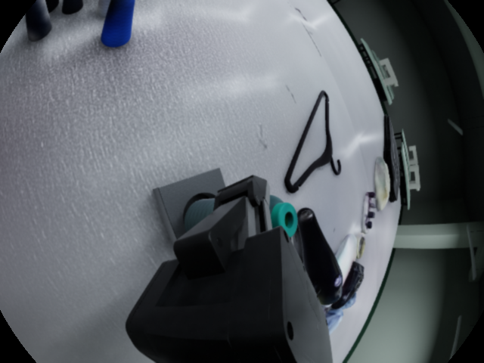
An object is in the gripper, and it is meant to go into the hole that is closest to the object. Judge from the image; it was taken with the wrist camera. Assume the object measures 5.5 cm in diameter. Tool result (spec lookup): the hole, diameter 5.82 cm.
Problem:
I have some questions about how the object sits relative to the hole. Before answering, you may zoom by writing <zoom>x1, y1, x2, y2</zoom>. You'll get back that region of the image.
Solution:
<zoom>100, 90, 300, 290</zoom>
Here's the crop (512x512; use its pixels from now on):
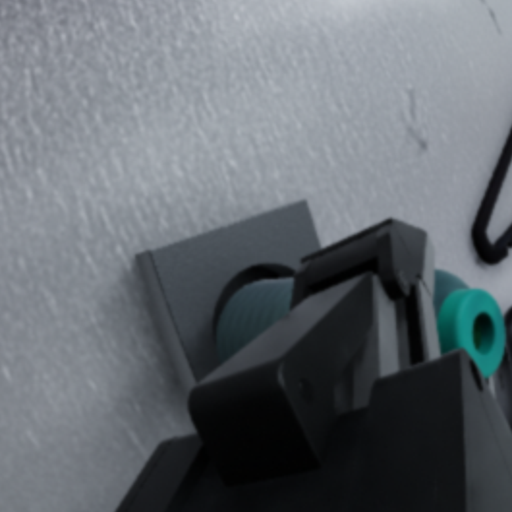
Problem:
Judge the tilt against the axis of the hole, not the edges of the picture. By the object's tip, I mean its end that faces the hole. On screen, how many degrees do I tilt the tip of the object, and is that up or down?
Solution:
7°, up
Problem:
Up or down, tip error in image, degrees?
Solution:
Down 7°
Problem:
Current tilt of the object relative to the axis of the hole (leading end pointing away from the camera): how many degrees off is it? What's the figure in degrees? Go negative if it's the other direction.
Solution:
-7
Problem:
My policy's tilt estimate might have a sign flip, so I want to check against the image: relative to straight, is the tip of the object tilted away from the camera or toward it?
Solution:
The tip is tilted toward the camera.
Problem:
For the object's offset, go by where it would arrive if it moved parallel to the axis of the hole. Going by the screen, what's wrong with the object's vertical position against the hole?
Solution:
It's low
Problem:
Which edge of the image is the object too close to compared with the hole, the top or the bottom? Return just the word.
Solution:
bottom
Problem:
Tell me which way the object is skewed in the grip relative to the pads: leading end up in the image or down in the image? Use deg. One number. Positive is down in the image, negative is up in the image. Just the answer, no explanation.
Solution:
-1
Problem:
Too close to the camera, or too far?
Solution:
Too close.
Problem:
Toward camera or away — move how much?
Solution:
4.5 mm away from the camera.
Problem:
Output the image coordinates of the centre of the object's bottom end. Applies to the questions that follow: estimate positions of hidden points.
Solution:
[267, 341]
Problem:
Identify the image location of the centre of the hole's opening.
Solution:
[270, 324]
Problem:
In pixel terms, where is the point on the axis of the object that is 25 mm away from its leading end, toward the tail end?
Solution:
[300, 341]
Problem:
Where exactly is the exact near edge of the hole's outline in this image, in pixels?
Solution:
[213, 311]
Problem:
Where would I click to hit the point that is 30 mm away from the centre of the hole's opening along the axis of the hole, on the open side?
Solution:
[300, 329]
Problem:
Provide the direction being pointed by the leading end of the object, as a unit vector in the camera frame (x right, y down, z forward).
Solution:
[-0.69, 0.18, 0.70]
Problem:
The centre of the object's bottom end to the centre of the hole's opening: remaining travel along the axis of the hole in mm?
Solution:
10.1 mm
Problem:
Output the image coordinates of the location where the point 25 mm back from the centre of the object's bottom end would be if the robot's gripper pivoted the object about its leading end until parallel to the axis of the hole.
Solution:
[293, 347]
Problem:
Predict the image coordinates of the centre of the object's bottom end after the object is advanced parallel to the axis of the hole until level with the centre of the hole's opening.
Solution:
[258, 339]
